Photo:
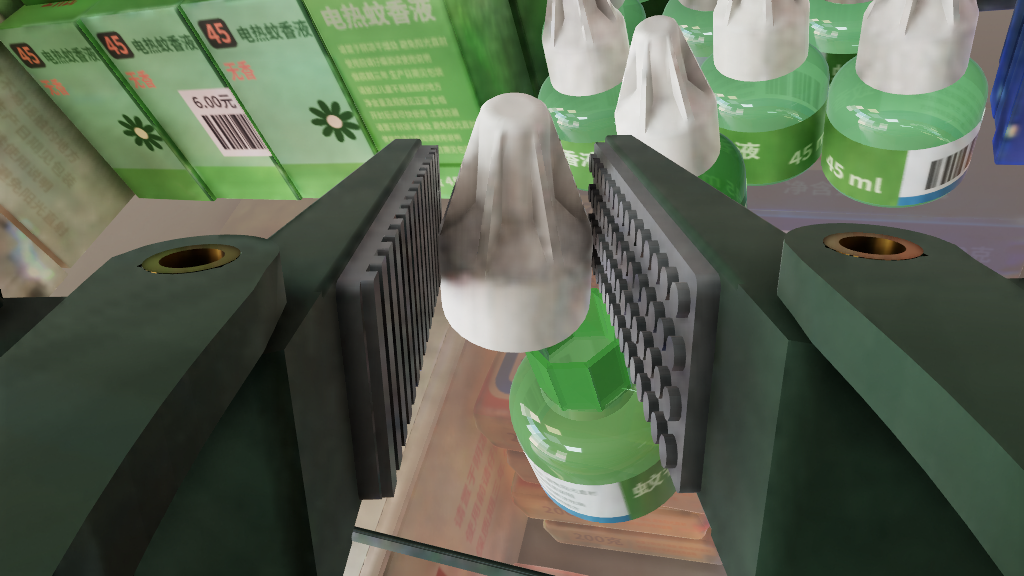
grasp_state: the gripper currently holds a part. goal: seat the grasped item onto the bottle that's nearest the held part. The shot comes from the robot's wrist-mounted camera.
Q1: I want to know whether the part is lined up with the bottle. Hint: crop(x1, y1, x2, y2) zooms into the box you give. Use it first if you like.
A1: crop(340, 60, 780, 500)
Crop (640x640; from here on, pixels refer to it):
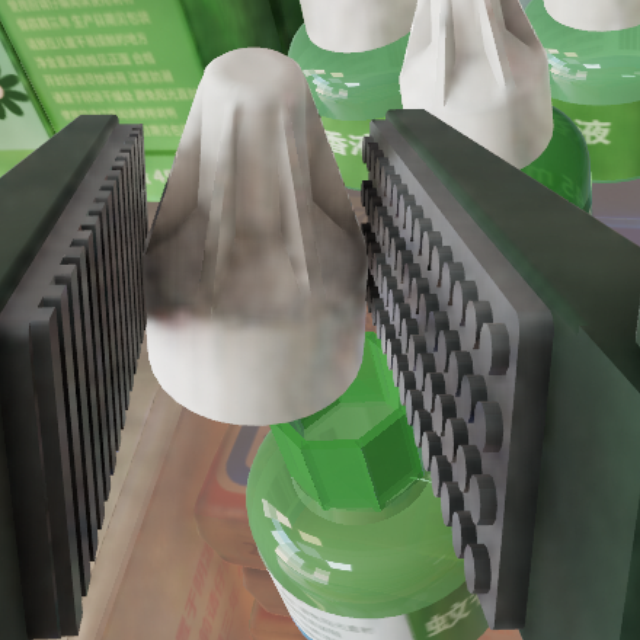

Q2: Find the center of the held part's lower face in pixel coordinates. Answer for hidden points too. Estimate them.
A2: [255, 345]

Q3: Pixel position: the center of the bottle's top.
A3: [337, 388]

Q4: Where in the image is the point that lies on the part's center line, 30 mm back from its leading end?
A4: [253, 144]

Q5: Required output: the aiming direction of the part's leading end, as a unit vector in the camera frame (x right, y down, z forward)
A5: [0.01, 0.72, 0.70]

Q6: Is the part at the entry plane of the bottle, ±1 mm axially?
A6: No

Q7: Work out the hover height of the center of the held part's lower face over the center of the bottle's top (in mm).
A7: 16.8 mm

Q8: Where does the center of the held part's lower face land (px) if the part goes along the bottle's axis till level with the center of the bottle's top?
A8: [286, 421]

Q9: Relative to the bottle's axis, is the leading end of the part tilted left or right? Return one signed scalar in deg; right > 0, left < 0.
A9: -15

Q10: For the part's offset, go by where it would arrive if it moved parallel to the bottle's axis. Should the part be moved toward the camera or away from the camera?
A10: away from the camera

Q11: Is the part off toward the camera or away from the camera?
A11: toward the camera

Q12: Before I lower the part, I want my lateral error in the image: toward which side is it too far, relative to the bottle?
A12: The left.

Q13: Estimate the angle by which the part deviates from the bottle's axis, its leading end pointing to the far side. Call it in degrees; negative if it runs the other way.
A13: -1

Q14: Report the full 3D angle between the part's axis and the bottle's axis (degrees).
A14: 15 degrees
